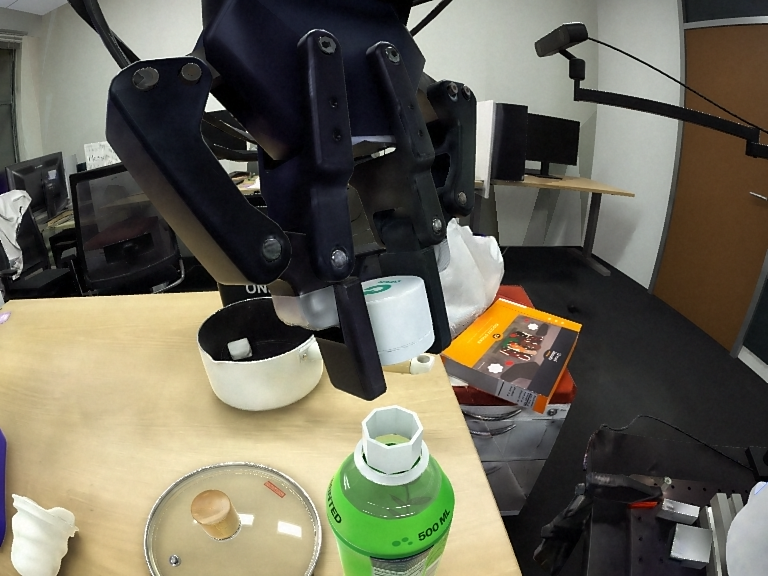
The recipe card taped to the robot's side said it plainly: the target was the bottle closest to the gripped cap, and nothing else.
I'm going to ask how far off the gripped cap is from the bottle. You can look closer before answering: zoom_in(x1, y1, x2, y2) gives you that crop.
zoom_in(250, 220, 510, 480)
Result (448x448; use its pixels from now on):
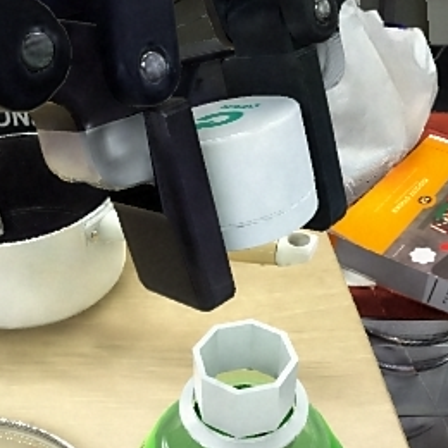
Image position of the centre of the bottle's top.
[244, 354]
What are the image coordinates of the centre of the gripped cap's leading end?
[243, 216]
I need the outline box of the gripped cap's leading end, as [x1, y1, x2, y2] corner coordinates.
[169, 186, 317, 253]
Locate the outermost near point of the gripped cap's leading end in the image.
[238, 251]
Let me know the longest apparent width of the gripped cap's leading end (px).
152 px
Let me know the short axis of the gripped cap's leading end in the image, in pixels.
59 px
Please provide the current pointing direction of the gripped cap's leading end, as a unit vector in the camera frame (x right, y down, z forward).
[0.21, 0.95, 0.23]
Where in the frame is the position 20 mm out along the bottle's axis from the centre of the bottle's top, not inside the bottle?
[246, 290]
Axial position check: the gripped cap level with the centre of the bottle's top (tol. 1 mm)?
no
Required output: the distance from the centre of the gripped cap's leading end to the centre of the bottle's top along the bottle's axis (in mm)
39 mm
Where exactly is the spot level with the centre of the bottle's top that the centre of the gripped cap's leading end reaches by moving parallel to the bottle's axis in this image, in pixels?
[240, 354]
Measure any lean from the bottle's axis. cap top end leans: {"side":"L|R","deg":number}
{"side":"L","deg":12}
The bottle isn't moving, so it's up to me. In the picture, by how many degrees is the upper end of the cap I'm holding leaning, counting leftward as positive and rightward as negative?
12°
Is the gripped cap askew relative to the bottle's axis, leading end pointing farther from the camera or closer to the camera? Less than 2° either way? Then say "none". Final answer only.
closer
